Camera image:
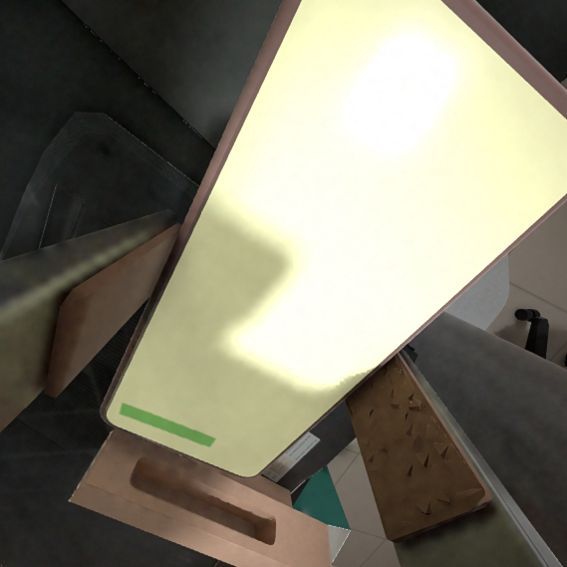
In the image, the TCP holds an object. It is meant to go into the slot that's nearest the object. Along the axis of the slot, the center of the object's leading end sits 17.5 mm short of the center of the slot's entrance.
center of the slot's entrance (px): (209, 502)
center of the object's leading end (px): (179, 446)
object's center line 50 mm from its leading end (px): (231, 378)
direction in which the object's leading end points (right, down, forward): [-0.50, 0.74, 0.45]
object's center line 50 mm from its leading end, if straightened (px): (237, 394)

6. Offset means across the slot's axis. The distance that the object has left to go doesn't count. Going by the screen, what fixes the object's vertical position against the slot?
Bring it lower

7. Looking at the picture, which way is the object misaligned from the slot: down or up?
Up

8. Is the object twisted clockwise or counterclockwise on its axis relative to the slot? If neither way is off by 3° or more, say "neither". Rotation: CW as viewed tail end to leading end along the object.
neither

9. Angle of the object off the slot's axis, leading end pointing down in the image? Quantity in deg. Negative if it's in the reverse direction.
+7
